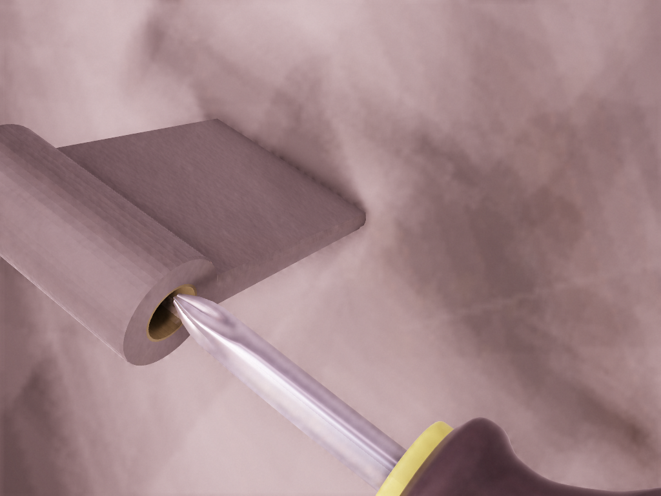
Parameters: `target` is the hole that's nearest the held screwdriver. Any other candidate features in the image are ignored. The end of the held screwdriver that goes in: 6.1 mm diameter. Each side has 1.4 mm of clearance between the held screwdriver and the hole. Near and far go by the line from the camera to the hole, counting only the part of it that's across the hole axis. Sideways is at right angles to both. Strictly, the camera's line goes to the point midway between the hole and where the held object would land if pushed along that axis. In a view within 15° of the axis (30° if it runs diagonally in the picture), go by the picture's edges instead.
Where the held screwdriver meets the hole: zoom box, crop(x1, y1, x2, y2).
crop(100, 230, 330, 460)
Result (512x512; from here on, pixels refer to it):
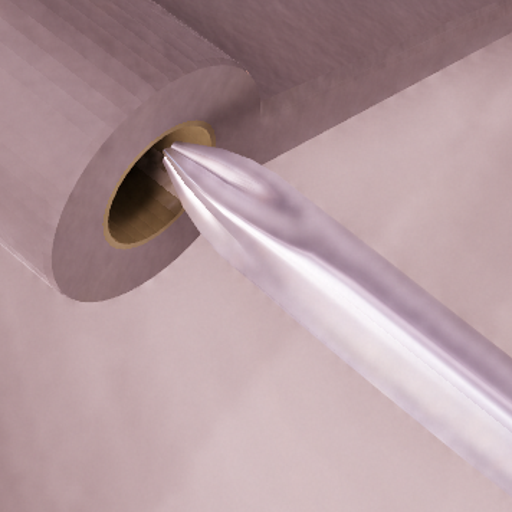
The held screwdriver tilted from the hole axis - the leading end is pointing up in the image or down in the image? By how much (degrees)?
Up, 1.1°
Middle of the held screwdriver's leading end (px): (169, 151)
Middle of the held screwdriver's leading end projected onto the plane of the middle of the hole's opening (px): (167, 149)
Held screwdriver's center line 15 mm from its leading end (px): (346, 293)
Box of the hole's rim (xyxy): [108, 126, 211, 243]
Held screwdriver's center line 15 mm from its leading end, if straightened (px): (348, 288)
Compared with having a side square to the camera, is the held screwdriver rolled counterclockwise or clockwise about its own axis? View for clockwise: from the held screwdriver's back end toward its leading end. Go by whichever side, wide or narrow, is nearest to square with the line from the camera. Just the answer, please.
Clockwise
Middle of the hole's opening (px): (161, 185)
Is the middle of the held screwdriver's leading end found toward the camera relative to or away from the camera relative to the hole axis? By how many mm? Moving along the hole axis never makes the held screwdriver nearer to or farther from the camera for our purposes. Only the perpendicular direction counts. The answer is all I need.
Toward, 2.2 mm
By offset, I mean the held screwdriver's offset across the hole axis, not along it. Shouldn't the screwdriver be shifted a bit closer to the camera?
No
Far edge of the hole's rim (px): (187, 204)
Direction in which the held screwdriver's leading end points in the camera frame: [-0.76, -0.53, 0.37]
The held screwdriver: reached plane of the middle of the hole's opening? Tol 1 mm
Yes
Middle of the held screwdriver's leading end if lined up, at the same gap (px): (163, 186)
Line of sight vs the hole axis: 62.1°
